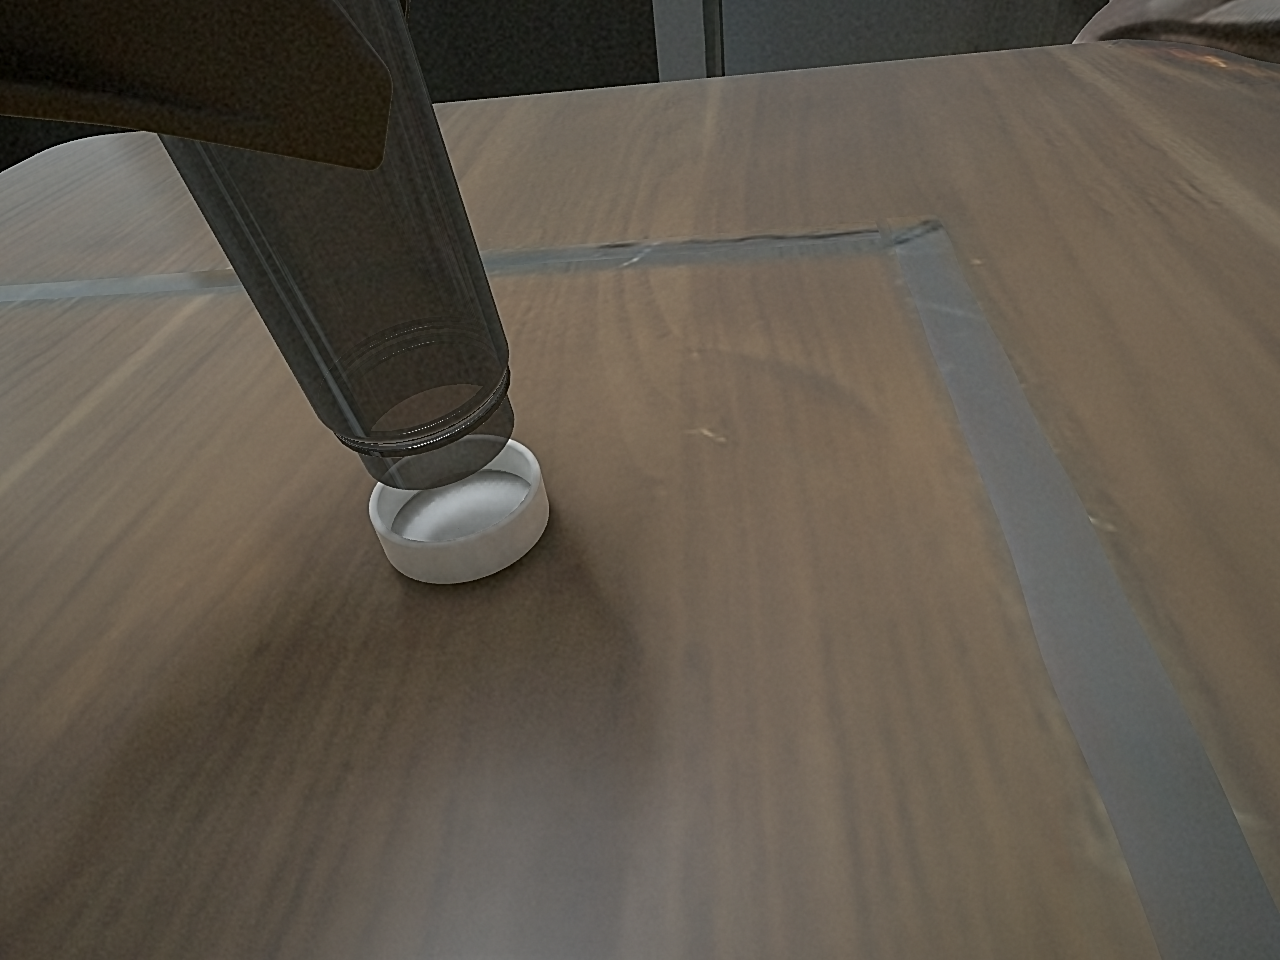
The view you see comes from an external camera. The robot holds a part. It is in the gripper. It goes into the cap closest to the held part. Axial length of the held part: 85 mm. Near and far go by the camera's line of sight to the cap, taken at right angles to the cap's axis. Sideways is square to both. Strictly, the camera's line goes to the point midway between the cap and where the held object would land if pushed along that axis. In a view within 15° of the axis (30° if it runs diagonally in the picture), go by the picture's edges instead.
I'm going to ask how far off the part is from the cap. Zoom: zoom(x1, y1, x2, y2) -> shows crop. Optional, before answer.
zoom(80, 0, 740, 660)
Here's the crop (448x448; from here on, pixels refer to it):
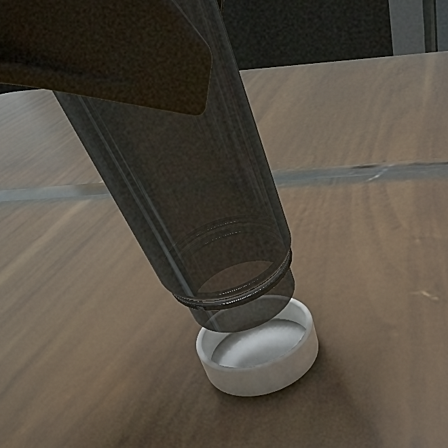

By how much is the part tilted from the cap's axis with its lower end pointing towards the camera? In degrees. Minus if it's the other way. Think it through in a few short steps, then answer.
Lower end at x=243, y=294
50 mm back along its center line: x=172, y=130
If it were straight, that would be at x=184, y=120
The difference has a component of 5.6 px nearer to the camera
At about 1.36 px/mm, that's 5.6 / 1.36 = 4.1 mm
Its top leans asin(4.1 / 50) = 5° that way, so its lower end points further from the camera
Answer: -5

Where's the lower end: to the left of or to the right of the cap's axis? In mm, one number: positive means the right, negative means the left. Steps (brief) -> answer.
Lower end at x=243, y=294, cap at x=254, y=329
Gap along the axis ≈ 13.2 mm
Pushed straight in, it lands at x=255, y=329
Its miss has a component of 0.8 px to the right
Scale that way ≈ 3.37 px/mm
Offset = 0.8 / 3.37 = 0.2 mm
Answer: 0.2

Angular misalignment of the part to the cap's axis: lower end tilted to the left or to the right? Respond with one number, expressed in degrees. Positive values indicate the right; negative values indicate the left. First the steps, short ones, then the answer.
Lower end at x=243, y=294
50 mm back along its center line: x=172, y=130
If it were straight, that would be at x=184, y=120
The difference has a component of 14.9 px to the left
At about 4.55 px/mm, that's 14.9 / 4.55 = 3.3 mm
Its top leans asin(3.3 / 50) = 4° that way, so its lower end points to the right
Answer: 4
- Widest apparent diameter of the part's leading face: 107 px
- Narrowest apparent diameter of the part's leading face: 65 px
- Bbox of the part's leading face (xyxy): [192, 260, 294, 332]
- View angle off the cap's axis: 53 degrees
